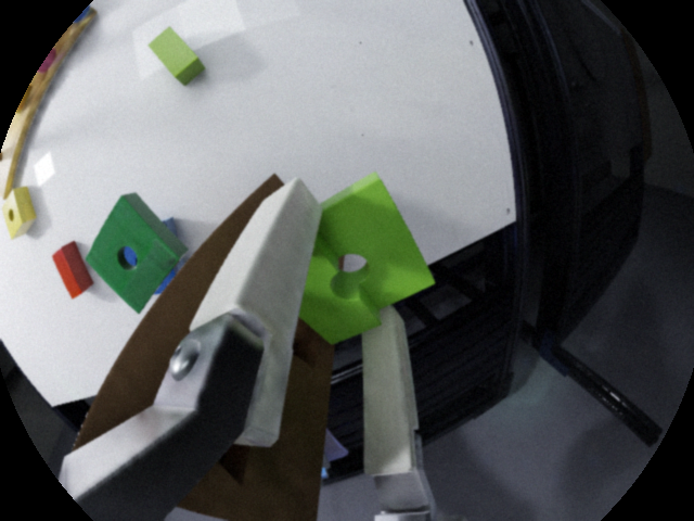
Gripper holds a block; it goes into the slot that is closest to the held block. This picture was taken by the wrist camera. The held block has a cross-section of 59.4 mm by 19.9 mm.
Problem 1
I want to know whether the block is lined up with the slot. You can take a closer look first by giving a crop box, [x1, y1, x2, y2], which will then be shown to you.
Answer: [150, 130, 520, 500]
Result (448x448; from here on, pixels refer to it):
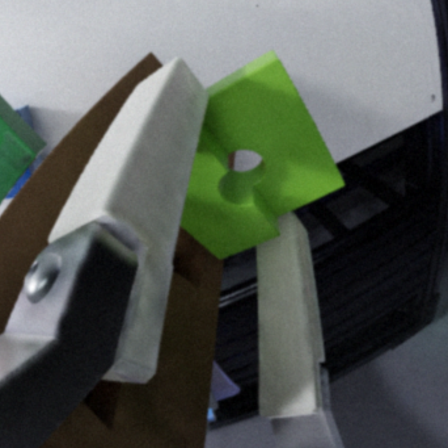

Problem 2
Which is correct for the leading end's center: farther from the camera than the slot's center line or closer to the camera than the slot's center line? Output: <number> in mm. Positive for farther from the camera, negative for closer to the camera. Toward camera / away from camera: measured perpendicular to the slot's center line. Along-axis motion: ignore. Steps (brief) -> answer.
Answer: Leading end at x=177, y=202, slot at x=151, y=227
Gap along the axis ≈ 10.8 mm
Pushed straight in, it lands at x=159, y=212
Its miss has a component of 14.4 px farther from the camera
Scale that way ≈ 1.62 px/mm
Offset = 14.4 / 1.62 = 8.9 mm
Final answer: 8.9

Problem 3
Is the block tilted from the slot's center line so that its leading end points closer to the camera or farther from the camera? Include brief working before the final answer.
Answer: If it were straight, the block would be seen about 54° from end-on
It's seen about 59° from end-on
Its tail end leans 59 - 54 = 5° farther from the camera, so its leading end points closer to the camera
Final answer: Closer

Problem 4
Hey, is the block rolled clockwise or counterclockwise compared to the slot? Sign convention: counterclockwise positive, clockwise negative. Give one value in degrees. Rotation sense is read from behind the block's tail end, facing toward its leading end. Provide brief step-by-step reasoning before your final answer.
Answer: Across its leading end, its midline runs from x=126, y=150 to x=219, y=242
Matched to the slot, that would run from x=127, y=147 to x=219, y=244
So it's rolled about 3° counterclockwise
Final answer: 3

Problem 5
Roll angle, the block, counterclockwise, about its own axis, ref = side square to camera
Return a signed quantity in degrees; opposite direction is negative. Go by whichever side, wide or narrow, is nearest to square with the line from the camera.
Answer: 35
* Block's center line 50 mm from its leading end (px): x=292, y=144
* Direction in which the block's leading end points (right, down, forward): [-0.85, 0.44, 0.28]
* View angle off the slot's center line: 47 degrees
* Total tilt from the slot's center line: 6 degrees
